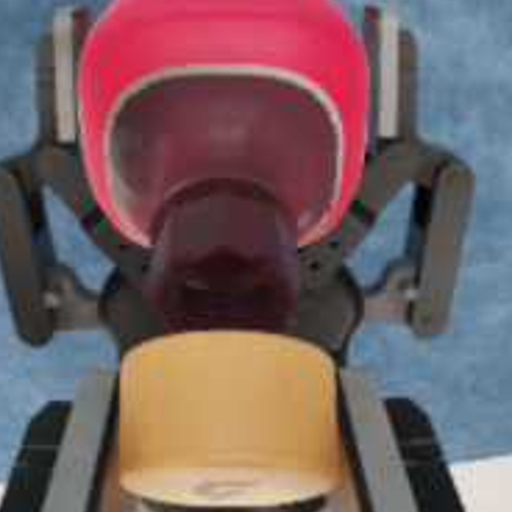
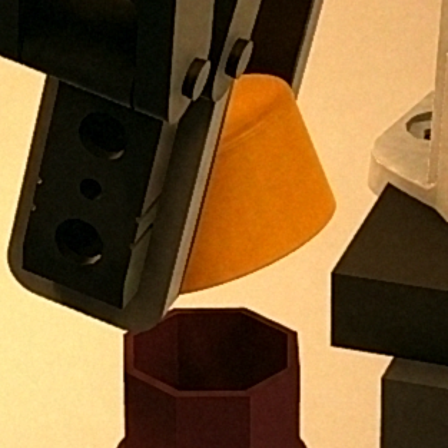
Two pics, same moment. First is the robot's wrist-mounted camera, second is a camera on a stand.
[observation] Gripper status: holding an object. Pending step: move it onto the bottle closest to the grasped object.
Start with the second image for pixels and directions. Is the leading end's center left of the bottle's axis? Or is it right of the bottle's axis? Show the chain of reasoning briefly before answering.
Leading end at (227,243), bottle at (211,350)
Gap along the axis ≈ 16.9 mm
Pushed straight on, it lands at (227,355)
Its miss has a component of 16.7 px right
Scale that way ≈ 7.57 px/mm
Offset = 16.7 / 7.57 = 2.2 mm
Answer: Right

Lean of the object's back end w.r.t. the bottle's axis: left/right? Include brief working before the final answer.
Leading end at (227,243)
10 mm back along its center line: (201,175)
If it were straight, that would be at (227,176)
The difference has a component of 26.3 px left
At about 7.74 px/mm, that's 26.3 / 7.74 = 3.4 mm
Its back end leans asin(3.4 / 10) = 20° that way, so its leading end points right
Answer: Left

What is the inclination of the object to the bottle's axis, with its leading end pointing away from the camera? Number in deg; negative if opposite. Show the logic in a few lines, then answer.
If it were straight, the object would be seen about 61° from end-on
It's seen about 71° from end-on
Its back end leans 71 - 61 = 10° away from the camera, so its leading end points toward the camera
Answer: -10

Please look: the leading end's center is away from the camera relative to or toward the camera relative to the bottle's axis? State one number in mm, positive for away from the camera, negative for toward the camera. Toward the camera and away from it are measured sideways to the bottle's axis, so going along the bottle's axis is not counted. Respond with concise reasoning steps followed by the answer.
The second image: leading end at (227,243), bottle at (211,350)
The first image: leading end at (227,369), bottle at (224,303)
Let g be the gap along the axis, d the offset away from the second image's camera, and s the offset to the right in the second image
s ≈ 2.2 mm
In the second image it looks 14.0 mm out along the axis: 0.86 g + 0.51 d = 14.0
In the first image it looks 0.2 mm across the axis (right is positive): -0.93 d - 0.37 s = 0.2
Solving: g = 16.9 mm, d = -1.1 mm
Answer: -1.1
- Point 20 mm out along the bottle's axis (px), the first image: (226,397)
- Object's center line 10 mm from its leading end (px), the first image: (228,435)
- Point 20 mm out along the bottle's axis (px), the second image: (210,218)
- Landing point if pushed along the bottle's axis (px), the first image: (226,292)
